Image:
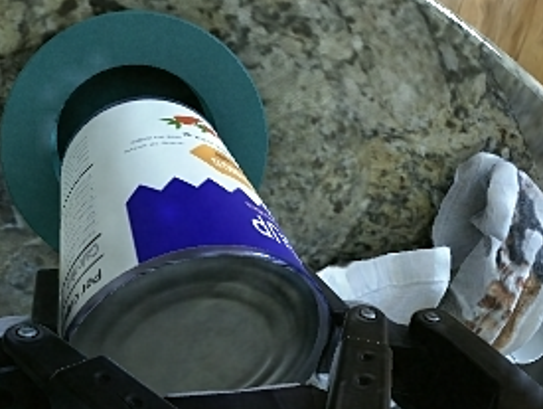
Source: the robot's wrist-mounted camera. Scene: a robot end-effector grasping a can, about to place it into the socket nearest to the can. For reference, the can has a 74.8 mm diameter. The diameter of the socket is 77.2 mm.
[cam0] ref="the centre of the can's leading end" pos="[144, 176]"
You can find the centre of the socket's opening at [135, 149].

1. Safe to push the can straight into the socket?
Not yet. Tilt the can's tail end 5° left and 12° up in the image, pivoting on its leading end. Move the can 3.7 mm left and 10.2 mm up in the image. Then slide it straight in.
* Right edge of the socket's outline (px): [218, 150]
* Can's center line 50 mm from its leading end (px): [163, 238]
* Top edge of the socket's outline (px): [136, 64]
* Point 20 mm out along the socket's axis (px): [137, 159]
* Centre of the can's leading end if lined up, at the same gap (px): [136, 153]
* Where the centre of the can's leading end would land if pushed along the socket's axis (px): [143, 171]
